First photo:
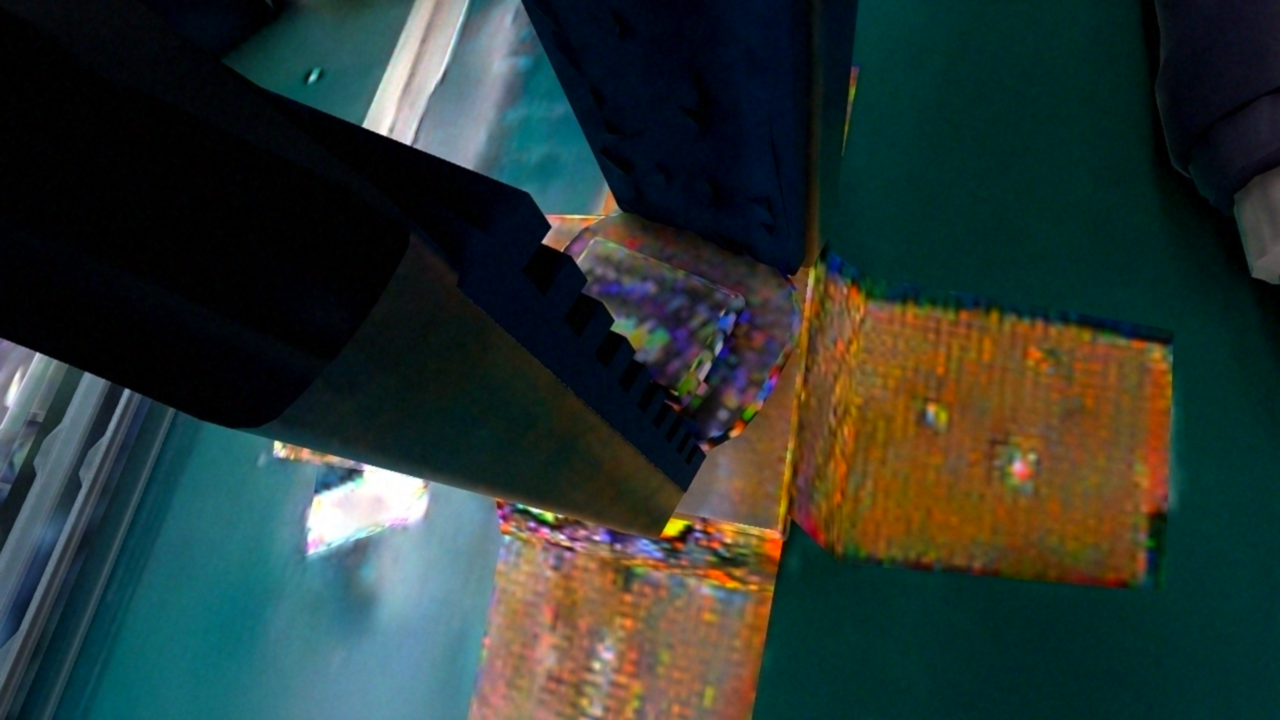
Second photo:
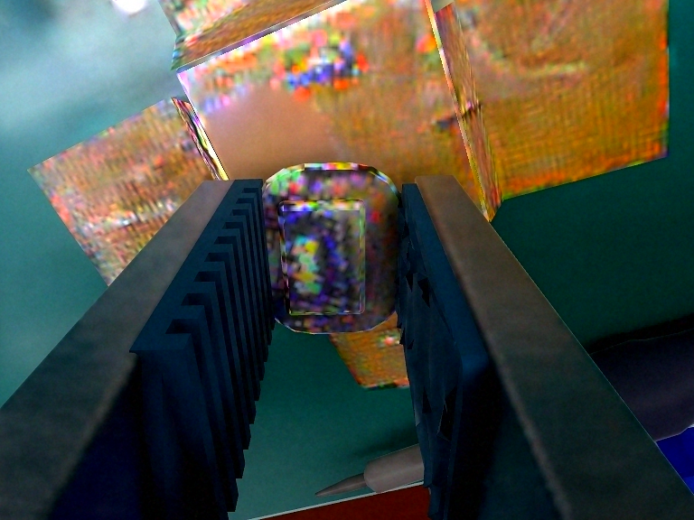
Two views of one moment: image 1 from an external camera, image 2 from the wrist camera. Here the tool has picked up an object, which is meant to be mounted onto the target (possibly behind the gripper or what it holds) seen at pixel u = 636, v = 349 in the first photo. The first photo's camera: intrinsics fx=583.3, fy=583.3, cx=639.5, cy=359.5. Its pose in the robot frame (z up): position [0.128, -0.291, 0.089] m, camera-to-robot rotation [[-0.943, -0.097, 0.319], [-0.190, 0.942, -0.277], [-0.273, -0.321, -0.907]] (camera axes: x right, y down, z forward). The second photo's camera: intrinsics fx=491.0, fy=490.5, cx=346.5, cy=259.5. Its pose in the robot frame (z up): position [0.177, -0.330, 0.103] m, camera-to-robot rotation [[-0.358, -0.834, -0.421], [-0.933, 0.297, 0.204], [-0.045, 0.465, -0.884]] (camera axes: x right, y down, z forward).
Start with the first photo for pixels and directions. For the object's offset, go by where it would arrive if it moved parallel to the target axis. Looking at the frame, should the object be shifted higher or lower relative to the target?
Higher
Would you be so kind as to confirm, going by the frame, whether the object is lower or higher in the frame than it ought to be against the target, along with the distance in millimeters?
Lower, 5.7 mm
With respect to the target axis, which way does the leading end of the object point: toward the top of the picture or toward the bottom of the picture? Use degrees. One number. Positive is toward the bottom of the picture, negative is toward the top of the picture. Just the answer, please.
3.5
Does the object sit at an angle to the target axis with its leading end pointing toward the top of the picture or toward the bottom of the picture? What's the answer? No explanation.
down
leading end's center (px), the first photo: [652, 322]
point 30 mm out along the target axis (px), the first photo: [552, 247]
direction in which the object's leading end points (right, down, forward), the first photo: [0.27, 0.38, 0.89]
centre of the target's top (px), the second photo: [341, 152]
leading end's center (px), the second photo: [330, 253]
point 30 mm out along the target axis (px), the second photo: [328, 214]
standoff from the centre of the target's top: 21.9 mm
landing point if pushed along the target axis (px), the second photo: [339, 202]
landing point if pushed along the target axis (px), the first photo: [692, 382]
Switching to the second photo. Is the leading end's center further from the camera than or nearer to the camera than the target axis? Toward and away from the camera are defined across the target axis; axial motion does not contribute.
further
